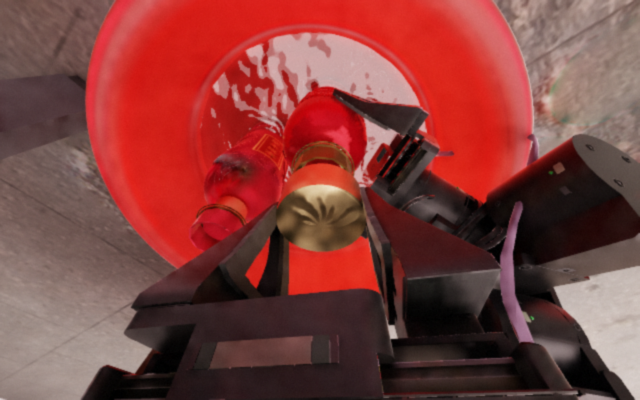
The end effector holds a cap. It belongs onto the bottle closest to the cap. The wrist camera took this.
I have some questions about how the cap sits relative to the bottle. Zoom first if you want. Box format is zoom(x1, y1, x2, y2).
zoom(250, 100, 380, 230)
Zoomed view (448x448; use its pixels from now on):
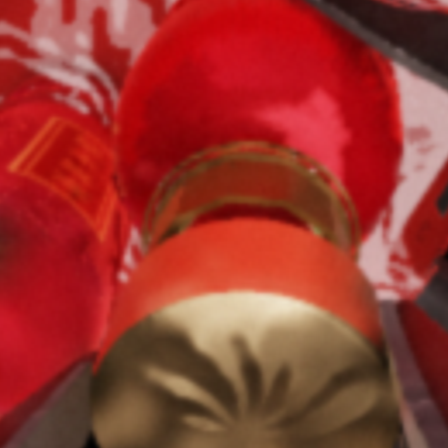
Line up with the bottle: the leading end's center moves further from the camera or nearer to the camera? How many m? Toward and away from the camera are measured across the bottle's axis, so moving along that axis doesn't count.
0.0020 m further
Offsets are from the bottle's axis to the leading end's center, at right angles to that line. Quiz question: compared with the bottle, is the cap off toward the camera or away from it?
Toward it
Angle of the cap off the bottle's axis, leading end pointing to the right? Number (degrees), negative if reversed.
-0.3
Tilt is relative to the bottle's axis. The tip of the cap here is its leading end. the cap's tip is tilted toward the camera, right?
yes
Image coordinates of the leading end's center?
(248, 337)
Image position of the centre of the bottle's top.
(247, 293)
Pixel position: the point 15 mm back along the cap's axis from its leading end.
(245, 392)
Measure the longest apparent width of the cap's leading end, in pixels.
269
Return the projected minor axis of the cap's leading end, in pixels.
216
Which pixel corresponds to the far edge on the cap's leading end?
(242, 434)
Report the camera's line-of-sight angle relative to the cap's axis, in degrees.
36.8
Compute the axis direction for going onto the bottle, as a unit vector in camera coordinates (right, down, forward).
[0.04, -0.57, 0.82]
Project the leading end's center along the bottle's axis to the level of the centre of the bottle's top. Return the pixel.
(251, 285)
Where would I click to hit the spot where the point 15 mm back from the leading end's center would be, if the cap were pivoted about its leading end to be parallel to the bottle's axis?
(245, 389)
